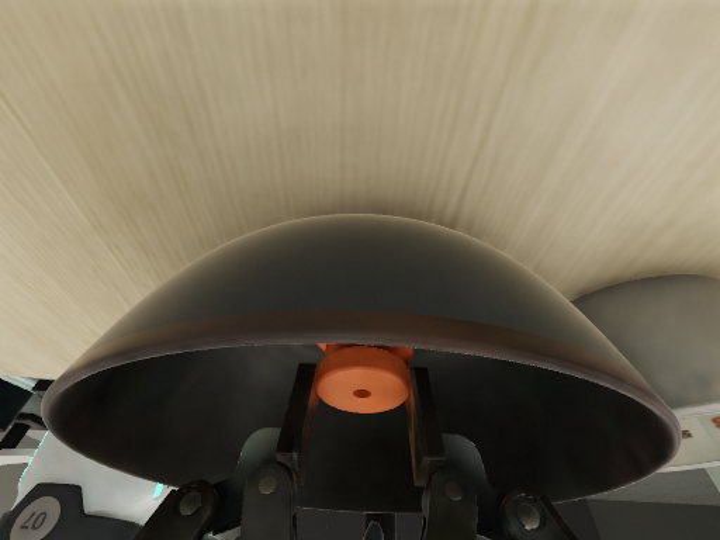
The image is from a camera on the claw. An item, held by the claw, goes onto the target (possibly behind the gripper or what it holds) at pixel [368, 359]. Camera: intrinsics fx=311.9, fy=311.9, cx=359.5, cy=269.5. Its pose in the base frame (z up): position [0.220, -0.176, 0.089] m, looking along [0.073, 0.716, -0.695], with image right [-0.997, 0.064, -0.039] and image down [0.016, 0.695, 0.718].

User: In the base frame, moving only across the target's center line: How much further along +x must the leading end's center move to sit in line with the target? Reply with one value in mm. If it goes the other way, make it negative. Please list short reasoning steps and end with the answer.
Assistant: Move right ≈ 2.3 mm, along [-1.00, 0.06, 0.00]
Move to the far side ≈ -2.7 mm, along [0.06, 1.00, 0.00]
x: 2.3 × -1.0 + -2.7 × 0.06 = -2.5 mm
Final answer: -2.5
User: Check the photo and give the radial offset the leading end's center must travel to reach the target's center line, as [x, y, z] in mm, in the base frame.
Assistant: [-2.5, -2.6, 0.0]
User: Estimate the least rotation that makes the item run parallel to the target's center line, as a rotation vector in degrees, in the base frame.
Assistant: [-4, 0, 0]
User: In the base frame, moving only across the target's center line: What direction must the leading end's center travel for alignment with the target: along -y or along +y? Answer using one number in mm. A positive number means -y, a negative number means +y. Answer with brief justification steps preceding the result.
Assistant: Move right ≈ 2.3 mm, along [-1.00, 0.06, 0.00]
Move to the far side ≈ -2.7 mm, along [0.06, 1.00, 0.00]
y: 2.3 × 0.06 + -2.7 × 1.0 = -2.6 mm
Final answer: 2.6
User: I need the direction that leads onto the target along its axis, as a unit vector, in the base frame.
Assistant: [0.00, 0.00, -1.00]
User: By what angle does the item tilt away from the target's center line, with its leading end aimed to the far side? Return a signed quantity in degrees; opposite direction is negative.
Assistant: 4
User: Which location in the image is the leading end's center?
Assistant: [363, 370]
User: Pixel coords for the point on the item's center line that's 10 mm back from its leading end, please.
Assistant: [362, 393]
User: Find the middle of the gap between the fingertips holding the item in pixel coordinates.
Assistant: [362, 373]
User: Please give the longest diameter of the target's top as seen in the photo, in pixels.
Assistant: 87
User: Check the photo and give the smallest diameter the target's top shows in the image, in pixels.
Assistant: 43
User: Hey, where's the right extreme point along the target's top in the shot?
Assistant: [412, 360]
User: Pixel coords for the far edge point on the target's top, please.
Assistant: [367, 378]
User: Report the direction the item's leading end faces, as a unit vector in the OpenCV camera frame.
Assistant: [0.04, -0.67, 0.74]
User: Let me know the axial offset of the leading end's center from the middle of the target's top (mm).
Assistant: 3.6
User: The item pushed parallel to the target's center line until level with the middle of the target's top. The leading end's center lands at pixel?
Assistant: [363, 362]
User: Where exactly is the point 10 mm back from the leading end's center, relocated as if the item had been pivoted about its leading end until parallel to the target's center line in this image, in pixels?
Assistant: [362, 394]
